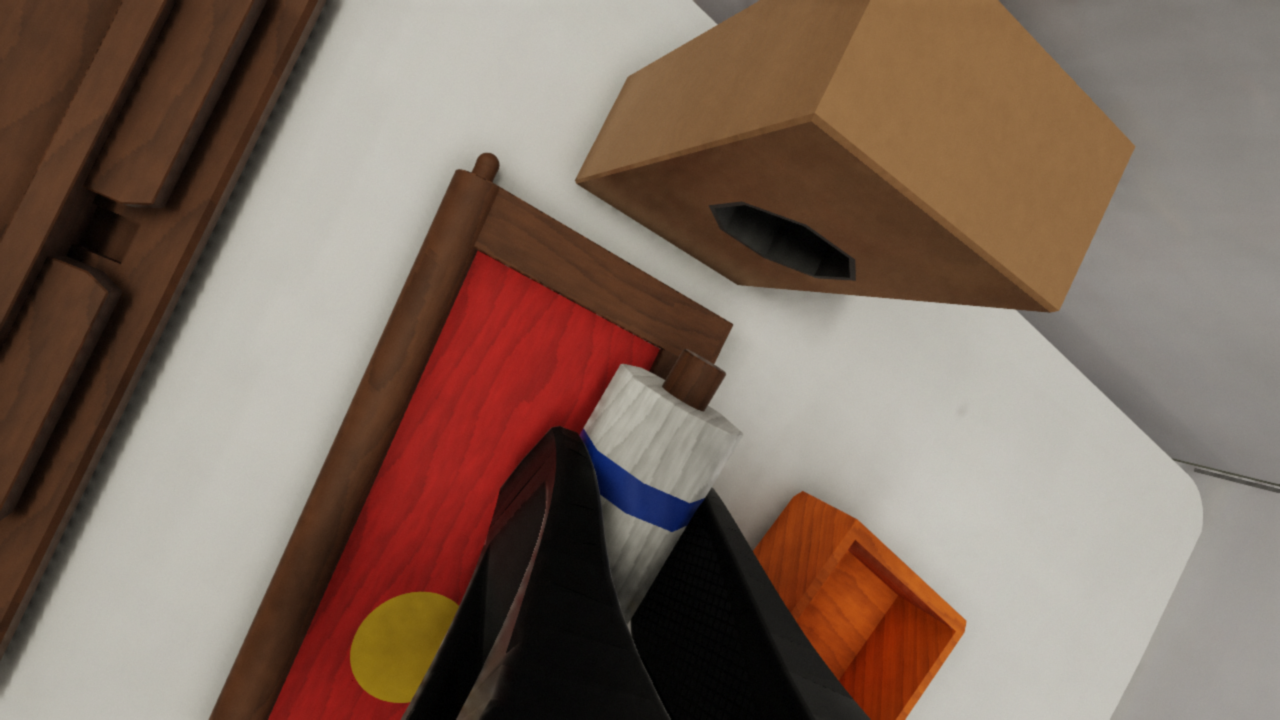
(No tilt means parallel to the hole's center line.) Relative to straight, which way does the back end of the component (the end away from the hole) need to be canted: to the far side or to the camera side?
Camera side

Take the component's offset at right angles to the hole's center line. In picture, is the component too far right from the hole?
No

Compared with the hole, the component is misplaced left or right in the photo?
Left

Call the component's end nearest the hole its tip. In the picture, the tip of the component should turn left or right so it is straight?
left

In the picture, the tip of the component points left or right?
right

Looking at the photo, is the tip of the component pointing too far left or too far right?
It's pointing too far right.

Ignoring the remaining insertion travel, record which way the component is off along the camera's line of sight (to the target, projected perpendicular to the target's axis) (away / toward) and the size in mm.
Toward, 4 mm

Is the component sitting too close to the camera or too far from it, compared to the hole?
Too close

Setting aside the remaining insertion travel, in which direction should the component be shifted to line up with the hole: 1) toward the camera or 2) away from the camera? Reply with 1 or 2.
2
